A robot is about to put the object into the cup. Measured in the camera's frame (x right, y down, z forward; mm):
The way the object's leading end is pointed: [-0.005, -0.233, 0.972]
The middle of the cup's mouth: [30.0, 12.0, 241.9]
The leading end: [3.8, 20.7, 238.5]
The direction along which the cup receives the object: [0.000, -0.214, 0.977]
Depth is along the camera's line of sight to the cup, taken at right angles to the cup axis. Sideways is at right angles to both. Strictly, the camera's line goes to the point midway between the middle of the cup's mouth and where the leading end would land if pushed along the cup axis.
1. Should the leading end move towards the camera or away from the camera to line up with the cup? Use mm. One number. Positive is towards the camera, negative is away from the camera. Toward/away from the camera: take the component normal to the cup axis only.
1.2
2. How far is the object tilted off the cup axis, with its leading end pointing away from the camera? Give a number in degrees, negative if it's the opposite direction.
-1
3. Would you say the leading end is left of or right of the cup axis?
Left
